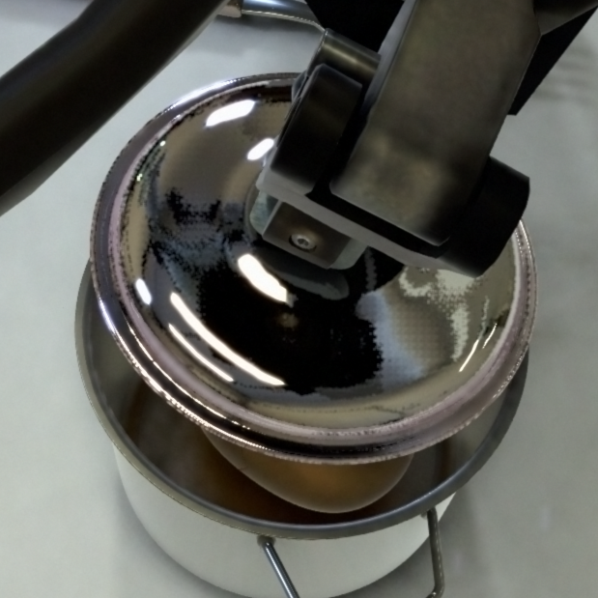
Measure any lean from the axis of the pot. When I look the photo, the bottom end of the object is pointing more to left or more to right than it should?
left

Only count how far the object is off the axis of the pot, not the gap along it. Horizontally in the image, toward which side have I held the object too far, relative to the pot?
The right.

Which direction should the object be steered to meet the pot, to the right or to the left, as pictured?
It should be steered to the left.

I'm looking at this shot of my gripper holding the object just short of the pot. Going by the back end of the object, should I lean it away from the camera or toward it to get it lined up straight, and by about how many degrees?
Toward the camera, 2°

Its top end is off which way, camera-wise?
Away from the camera.

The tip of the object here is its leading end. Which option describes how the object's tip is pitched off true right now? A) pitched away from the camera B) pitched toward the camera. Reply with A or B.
B

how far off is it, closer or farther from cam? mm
farther, 13 mm

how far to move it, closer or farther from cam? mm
closer, 13 mm

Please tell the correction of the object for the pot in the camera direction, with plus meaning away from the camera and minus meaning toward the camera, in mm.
-13 mm
